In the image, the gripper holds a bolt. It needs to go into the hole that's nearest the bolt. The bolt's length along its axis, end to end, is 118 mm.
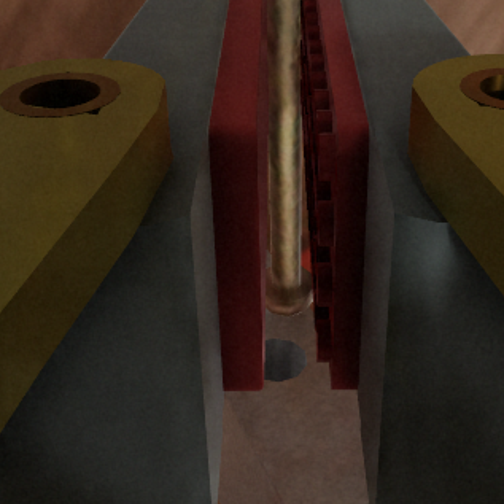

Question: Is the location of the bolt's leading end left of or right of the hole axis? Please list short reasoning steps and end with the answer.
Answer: Leading end at (286, 300), hole at (276, 359)
Gap along the axis ≈ 12.0 mm
Pushed straight in, it lands at (286, 356)
Its miss has a component of 10.2 px right
Scale that way ≈ 6.05 px/mm
Offset = 10.2 / 6.05 = 1.7 mm
Answer: Right
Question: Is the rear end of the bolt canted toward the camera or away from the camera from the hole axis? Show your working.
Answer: If it were straight, the bolt would be seen about 51° from end-on
It's seen about 44° from end-on
Its rear end leans 51 - 44 = 7° toward the camera, so its leading end points away from the camera
Answer: Toward
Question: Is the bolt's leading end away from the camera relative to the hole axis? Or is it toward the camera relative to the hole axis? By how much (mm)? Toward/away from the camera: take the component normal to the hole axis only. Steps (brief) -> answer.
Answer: Leading end at (286, 300), hole at (276, 359)
Gap along the axis ≈ 12.0 mm
Pushed straight in, it lands at (286, 356)
Its miss has a component of 2.8 px away from the camera
Scale that way ≈ 4.13 px/mm
Offset = 2.8 / 4.13 = 0.7 mm
Answer: Away, 0.7 mm
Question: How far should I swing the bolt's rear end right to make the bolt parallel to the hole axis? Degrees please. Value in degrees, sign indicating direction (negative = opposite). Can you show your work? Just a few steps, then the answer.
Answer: Leading end at (286, 300)
30 mm back along its center line: (284, 143)
If it were straight, that would be at (286, 130)
The difference has a component of 2.1 px left
At about 7.32 px/mm, that's 2.1 / 7.32 = 0.3 mm
Its rear end leans asin(0.3 / 30) = 1° that way, so its leading end points right
Answer: 1
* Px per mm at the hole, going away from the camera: 4.1
